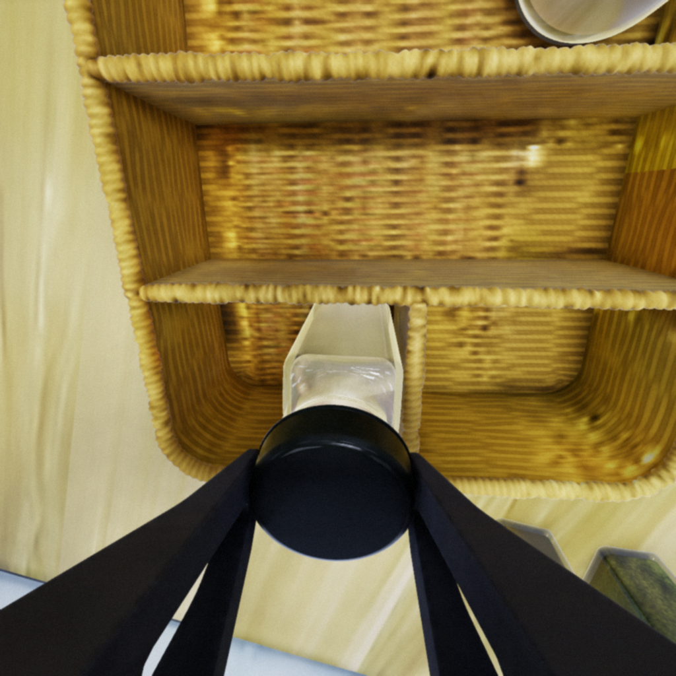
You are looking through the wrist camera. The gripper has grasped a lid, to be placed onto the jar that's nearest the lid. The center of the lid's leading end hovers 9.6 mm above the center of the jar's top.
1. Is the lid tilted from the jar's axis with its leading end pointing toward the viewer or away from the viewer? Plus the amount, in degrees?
toward, 4°
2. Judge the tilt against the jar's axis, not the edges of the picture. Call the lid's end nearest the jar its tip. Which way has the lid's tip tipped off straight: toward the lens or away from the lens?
Toward the lens, by 4°.
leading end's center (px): (334, 468)
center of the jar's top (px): (337, 447)
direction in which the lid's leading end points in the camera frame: [0.07, -0.41, 0.91]
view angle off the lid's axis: 43°
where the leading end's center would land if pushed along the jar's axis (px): (336, 447)
